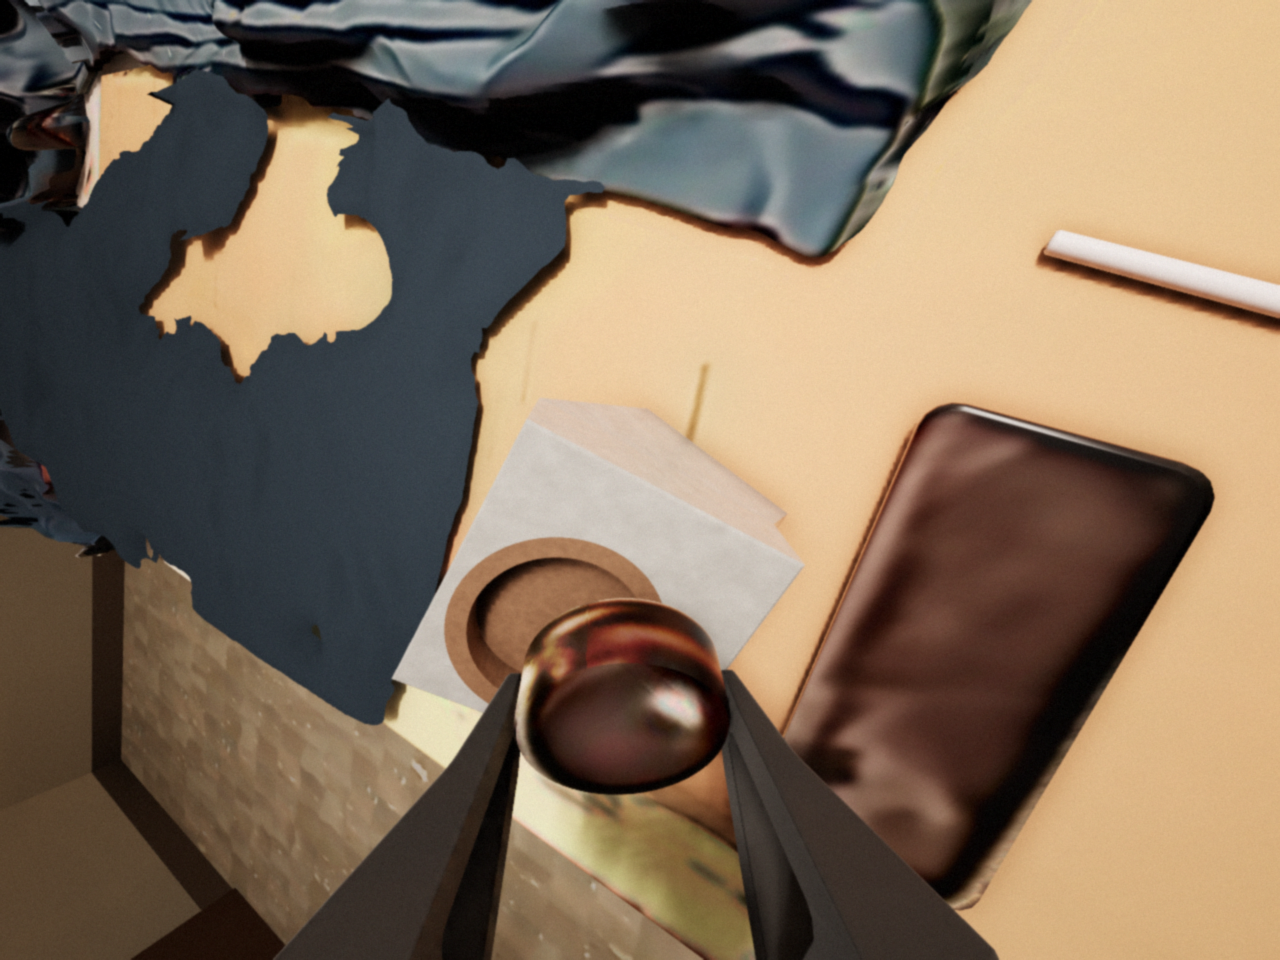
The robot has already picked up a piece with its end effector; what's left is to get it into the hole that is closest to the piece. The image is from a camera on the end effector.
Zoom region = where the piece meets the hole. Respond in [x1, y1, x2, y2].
[350, 410, 820, 880]
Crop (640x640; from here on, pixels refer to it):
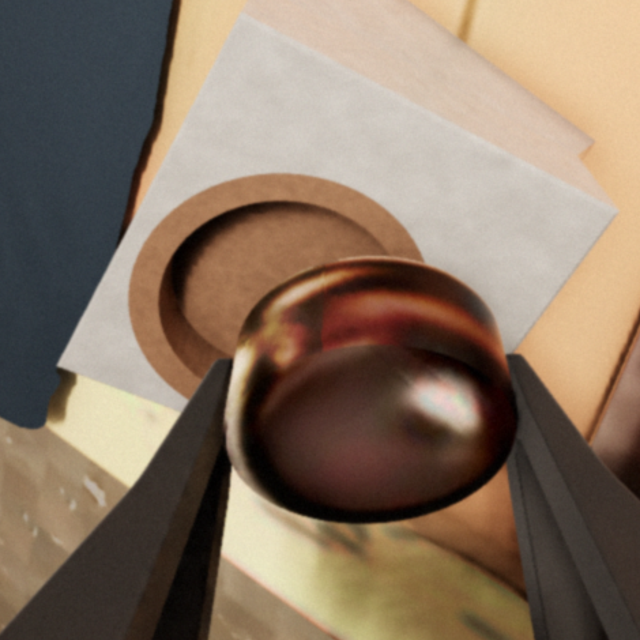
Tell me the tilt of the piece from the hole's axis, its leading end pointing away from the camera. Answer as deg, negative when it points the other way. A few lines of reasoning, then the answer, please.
If it were straight, the piece would be seen about 40° from end-on
It's seen about 50° from end-on
Its tail end leans 50 - 40 = 10° farther from the camera, so its leading end points closer to the camera
Answer: -10
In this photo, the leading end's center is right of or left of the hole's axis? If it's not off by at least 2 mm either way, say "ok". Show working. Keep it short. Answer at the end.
Leading end at [370, 352], hole at [282, 308]
Gap along the axis ≈ 16.3 mm
Pushed straight in, it lands at [367, 303]
Its miss has a component of 84.3 px right
Scale that way ≈ 4.43 px/mm
Offset = 84.3 / 4.43 = 19.0 mm
Answer: Right
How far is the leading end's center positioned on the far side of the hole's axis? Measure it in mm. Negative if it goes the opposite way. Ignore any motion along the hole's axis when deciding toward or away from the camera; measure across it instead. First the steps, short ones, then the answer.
Leading end at [370, 352], hole at [282, 308]
Gap along the axis ≈ 16.3 mm
Pushed straight in, it lands at [367, 303]
Its miss has a component of 5.4 px closer to the camera
Scale that way ≈ 3.7 px/mm
Offset = 5.4 / 3.7 = 1.5 mm
Answer: -1.5
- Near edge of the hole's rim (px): [283, 200]
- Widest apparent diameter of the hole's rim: 244 px
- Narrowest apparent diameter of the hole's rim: 202 px
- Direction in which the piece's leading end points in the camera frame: [-0.05, -0.50, 0.87]
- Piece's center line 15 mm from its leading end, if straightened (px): [373, 408]
